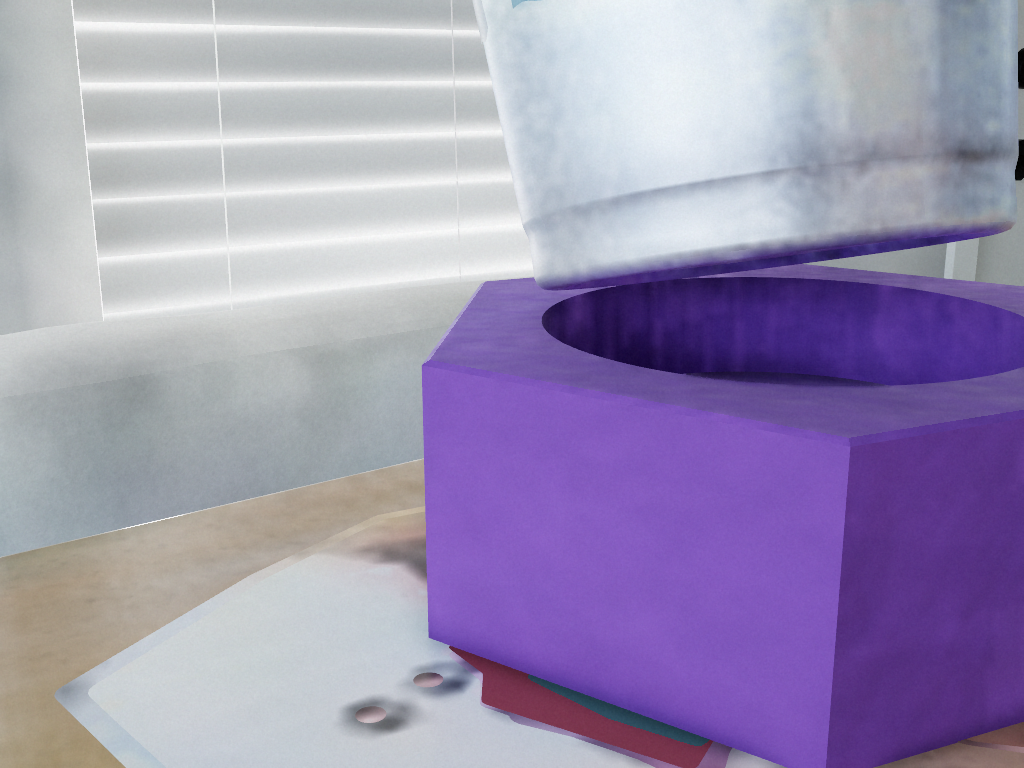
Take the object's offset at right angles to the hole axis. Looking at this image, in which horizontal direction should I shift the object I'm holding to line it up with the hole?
To the right.
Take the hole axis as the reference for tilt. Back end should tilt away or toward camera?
toward
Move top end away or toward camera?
toward
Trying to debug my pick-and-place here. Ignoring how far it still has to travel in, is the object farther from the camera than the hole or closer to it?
Closer
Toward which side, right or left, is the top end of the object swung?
left
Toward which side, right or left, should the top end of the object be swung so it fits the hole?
right
